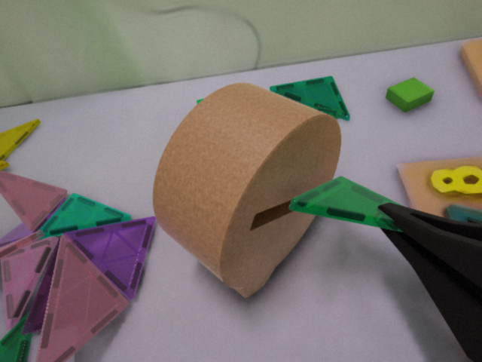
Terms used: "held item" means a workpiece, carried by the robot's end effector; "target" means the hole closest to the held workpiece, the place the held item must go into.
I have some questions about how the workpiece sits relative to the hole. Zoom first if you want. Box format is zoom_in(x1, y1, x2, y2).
zoom_in(200, 100, 450, 350)
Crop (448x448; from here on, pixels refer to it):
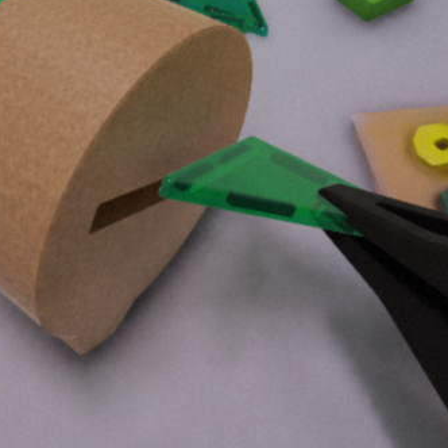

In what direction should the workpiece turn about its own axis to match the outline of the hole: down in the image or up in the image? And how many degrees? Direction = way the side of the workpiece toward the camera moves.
Down, 1°

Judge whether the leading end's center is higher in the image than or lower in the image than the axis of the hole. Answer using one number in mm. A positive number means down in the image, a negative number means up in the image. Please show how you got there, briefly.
Leading end at (210, 159), hole at (159, 191)
Gap along the axis ≈ 13.1 mm
Pushed straight in, it lands at (176, 140)
Its miss has a component of 52.2 px up in the image
Scale that way ≈ 3.01 px/mm
Offset = 52.2 / 3.01 = 17.3 mm
Answer: -17.3

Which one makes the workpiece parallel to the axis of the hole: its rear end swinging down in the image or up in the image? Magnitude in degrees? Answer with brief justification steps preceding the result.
Leading end at (210, 159)
50 mm back along its center line: (370, 243)
If it were straight, that would be at (368, 246)
The difference has a component of 4.2 px up in the image
At about 3.69 px/mm, that's 4.2 / 3.69 = 1.1 mm
Its rear end leans asin(1.1 / 50) = 1° that way, so its leading end points down in the image
Answer: Down, 1°

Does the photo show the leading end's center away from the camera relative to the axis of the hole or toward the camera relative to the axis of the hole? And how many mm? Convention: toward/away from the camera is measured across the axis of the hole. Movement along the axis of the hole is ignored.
Toward, 10.3 mm

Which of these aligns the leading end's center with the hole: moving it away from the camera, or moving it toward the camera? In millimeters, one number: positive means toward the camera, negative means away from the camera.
-10.3

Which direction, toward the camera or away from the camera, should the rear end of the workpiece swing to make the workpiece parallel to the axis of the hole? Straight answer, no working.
Toward

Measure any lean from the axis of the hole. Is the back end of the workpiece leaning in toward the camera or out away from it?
away
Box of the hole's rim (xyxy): [87, 158, 213, 235]
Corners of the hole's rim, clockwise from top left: (98, 204), (213, 158), (203, 182), (87, 235)
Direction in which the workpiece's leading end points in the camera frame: [-0.77, -0.45, 0.46]
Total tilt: 3°
